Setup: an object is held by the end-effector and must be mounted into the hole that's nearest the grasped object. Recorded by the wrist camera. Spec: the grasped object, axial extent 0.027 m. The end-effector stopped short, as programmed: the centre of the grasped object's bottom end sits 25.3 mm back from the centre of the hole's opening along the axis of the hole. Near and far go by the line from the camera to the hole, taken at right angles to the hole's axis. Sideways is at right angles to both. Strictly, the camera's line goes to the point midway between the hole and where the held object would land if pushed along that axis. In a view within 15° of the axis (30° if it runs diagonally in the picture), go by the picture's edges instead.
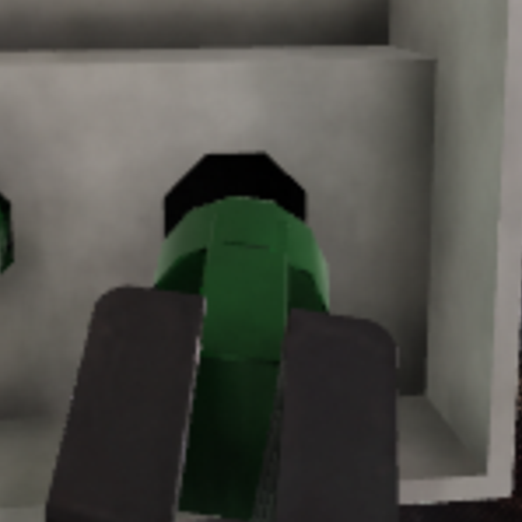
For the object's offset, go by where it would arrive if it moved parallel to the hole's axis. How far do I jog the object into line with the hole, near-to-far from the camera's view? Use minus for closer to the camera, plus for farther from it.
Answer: +4 mm

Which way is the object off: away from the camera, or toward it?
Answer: toward

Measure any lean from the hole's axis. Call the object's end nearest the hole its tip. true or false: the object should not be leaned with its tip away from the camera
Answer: false

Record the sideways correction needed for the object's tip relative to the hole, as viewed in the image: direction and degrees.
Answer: Left, 16.0°

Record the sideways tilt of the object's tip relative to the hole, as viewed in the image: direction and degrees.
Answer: Right, 16.0°

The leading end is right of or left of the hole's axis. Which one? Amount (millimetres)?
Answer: left, 1 mm

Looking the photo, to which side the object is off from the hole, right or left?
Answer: Left
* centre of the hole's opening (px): (235, 224)
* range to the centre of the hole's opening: 12.8 cm
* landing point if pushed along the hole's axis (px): (214, 203)
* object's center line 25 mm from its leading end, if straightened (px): (289, 351)
